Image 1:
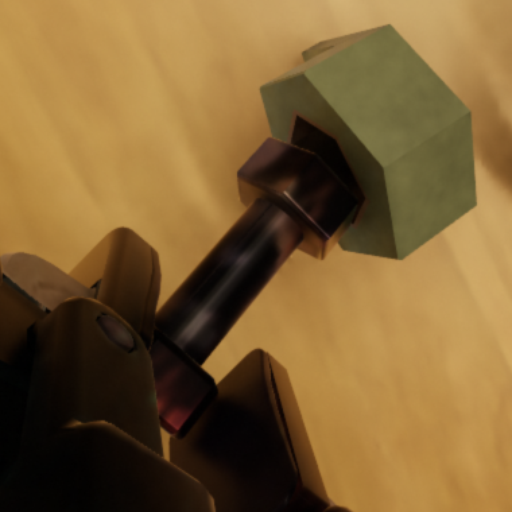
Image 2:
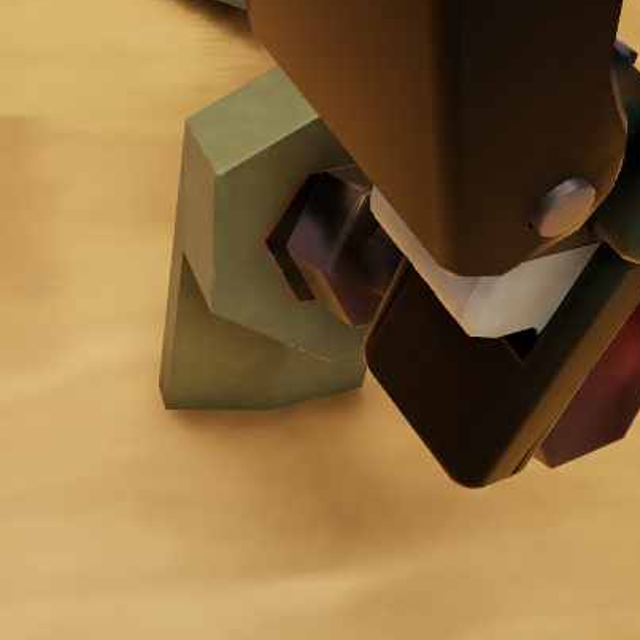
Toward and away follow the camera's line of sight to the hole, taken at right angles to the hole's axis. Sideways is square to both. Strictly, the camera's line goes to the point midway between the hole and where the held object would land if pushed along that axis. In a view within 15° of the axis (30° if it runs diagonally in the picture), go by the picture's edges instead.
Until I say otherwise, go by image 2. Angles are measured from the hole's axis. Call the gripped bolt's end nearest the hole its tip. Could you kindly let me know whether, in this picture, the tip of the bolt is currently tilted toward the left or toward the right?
The tip is tilted toward the left.
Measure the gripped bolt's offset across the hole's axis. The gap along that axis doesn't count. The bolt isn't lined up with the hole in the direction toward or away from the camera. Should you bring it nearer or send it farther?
Farther
